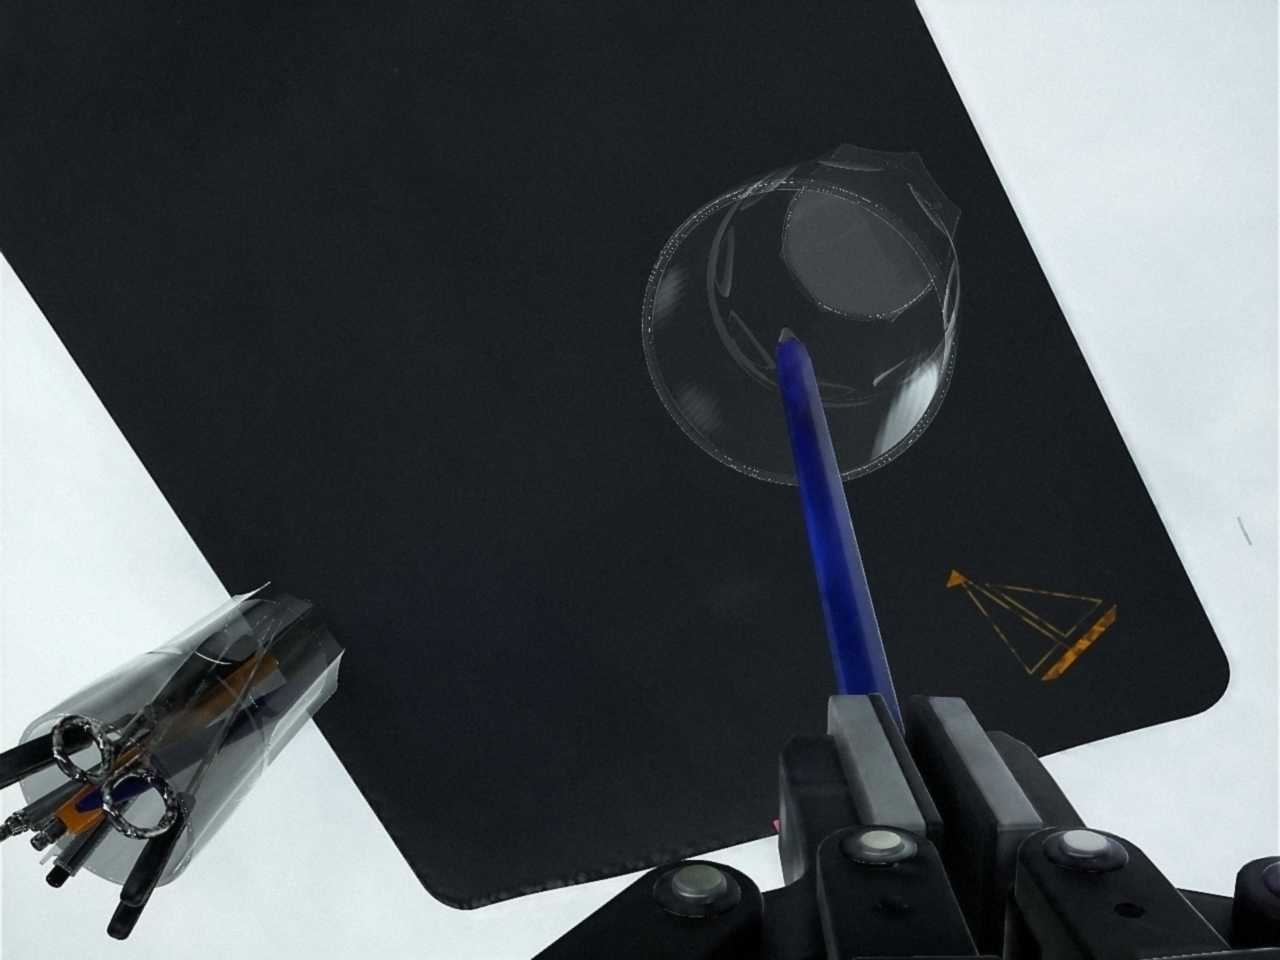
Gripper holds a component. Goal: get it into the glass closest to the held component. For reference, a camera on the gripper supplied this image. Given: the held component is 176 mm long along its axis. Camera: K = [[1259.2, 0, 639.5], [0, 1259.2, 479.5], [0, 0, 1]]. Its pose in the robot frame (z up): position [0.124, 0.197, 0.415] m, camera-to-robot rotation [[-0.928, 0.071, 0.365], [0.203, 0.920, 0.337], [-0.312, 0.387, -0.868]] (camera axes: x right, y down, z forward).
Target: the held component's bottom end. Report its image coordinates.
x=784, y=325
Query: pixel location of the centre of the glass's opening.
x=792, y=340
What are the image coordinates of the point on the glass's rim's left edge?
x=649, y=326
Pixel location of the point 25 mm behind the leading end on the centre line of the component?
x=794, y=368
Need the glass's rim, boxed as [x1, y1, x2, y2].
[650, 189, 945, 478]
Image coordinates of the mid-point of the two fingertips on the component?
x=890, y=762
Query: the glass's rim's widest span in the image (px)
299
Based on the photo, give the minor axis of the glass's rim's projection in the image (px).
282
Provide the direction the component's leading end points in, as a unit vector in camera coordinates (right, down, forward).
[0.01, -0.50, 0.87]
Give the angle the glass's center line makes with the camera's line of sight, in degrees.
21
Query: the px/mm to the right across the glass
4.0
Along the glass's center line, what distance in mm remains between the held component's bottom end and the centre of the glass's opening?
4.2 mm
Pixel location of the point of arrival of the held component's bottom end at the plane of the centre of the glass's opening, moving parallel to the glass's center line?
x=788, y=320
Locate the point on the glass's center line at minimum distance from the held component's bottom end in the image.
x=788, y=345
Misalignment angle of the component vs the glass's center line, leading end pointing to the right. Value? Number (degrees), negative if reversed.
-17
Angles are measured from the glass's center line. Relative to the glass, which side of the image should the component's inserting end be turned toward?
Right
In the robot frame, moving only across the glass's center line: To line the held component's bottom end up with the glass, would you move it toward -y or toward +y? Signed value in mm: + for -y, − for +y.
-5.1
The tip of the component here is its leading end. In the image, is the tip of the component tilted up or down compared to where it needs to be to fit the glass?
up
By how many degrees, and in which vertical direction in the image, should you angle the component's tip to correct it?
6° down
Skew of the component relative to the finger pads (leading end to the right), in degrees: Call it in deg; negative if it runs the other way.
+1
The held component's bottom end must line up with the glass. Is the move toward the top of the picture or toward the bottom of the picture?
down
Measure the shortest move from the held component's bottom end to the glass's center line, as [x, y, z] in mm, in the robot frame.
[-0.2, 5.1, 0.0]
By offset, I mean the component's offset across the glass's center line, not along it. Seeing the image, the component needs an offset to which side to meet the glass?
The right
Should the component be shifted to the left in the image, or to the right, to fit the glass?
It should be shifted to the right.
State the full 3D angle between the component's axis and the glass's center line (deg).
18
